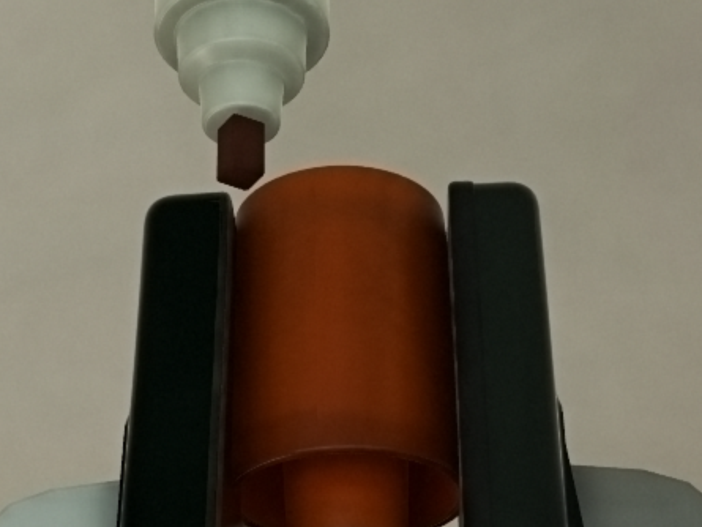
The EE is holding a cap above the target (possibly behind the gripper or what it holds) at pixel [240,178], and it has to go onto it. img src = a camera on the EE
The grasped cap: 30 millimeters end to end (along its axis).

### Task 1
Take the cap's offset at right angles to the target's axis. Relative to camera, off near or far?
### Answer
Near
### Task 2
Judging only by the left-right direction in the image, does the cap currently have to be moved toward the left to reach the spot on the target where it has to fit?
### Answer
Yes
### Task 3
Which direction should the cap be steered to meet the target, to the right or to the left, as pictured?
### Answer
It should be steered to the left.
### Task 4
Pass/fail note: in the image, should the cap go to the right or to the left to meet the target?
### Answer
To the left
